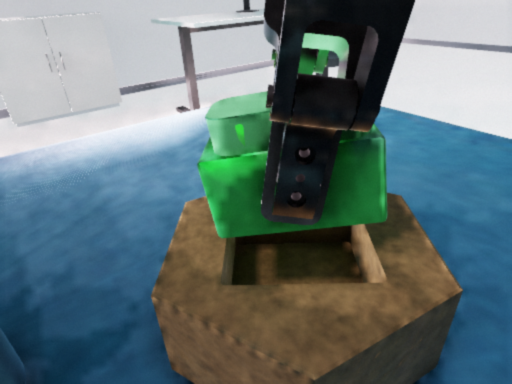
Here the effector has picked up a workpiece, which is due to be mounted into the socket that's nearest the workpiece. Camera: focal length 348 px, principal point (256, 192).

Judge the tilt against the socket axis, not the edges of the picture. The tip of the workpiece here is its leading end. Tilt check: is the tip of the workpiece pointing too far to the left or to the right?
right
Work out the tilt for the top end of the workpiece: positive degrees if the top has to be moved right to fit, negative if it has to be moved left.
+8°
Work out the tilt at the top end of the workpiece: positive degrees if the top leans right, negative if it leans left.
-8°
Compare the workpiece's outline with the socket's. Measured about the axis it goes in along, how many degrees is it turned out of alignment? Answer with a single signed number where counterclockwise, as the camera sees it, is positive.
-3 degrees
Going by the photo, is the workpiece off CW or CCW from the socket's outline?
It's off 3° CW.
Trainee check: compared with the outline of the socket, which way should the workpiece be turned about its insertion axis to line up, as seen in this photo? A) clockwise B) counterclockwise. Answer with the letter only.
B
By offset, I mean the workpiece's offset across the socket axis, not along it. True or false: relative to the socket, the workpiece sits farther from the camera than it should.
True
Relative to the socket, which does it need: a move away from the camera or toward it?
toward
